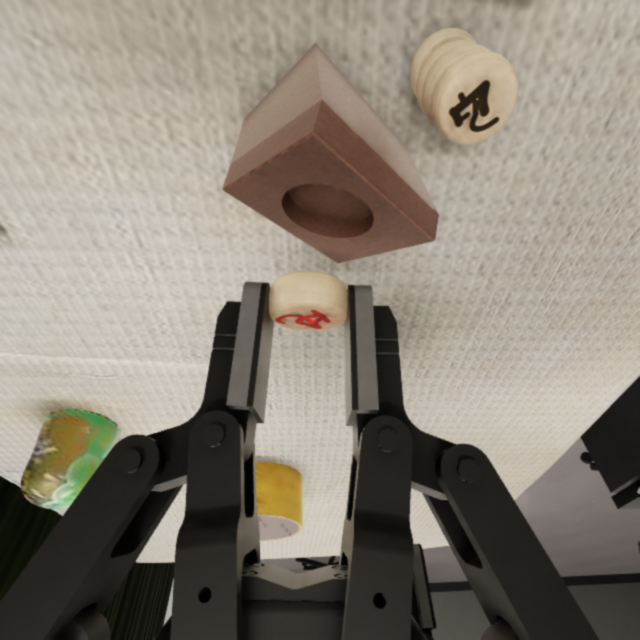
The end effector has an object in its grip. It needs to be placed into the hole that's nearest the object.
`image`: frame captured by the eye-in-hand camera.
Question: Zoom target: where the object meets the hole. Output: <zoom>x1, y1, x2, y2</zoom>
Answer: <zoom>200, 110, 450, 360</zoom>
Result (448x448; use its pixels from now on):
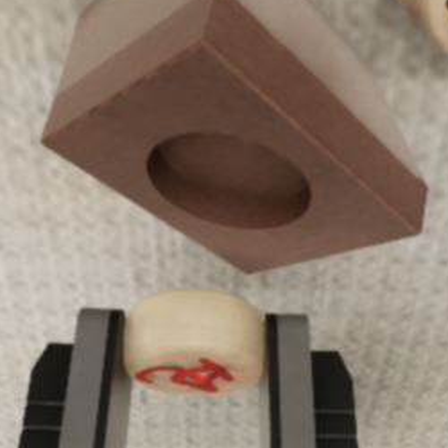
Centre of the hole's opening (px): [228, 186]
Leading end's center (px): [196, 316]
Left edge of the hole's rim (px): [146, 165]
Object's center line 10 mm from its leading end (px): [193, 369]
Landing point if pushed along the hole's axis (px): [225, 194]
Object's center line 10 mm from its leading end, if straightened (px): [183, 369]
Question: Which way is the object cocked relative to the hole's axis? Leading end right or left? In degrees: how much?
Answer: Left, 10°
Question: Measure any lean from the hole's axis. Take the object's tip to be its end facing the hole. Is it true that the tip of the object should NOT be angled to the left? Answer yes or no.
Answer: yes
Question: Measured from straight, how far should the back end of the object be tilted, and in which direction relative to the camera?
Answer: 7°, away from the camera
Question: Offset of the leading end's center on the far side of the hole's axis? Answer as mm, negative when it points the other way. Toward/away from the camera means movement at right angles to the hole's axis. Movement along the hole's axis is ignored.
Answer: 3
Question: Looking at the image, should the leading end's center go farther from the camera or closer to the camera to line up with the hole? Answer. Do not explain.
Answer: Closer
